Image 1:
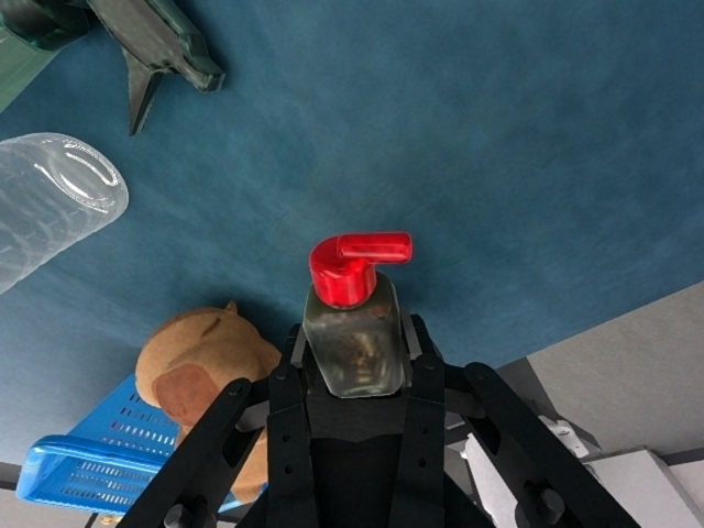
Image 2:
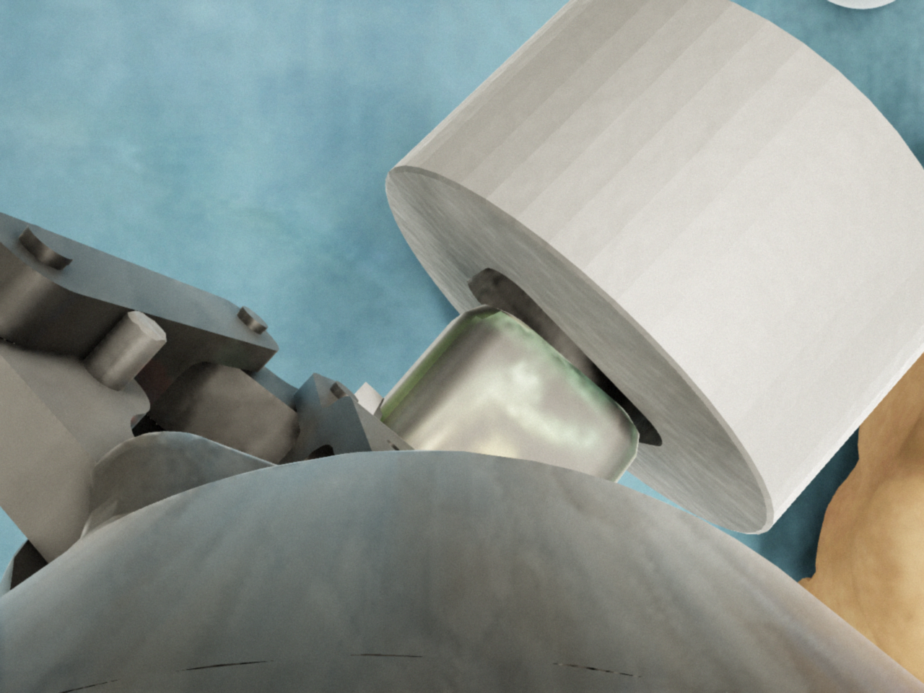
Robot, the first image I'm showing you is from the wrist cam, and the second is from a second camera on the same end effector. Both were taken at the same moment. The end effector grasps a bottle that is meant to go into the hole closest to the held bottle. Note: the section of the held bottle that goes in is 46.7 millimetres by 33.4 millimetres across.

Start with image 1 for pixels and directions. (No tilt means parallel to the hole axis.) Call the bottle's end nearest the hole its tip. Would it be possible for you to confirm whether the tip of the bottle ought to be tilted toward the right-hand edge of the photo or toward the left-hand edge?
It ought to be tilted toward the left-hand edge.
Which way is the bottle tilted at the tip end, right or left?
Right
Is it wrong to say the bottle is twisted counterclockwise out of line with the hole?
No
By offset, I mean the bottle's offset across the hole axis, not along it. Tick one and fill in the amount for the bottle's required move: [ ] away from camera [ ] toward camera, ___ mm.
Away from camera, 3.8 mm
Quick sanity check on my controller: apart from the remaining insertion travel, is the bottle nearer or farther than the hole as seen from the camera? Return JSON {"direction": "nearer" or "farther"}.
{"direction": "nearer"}
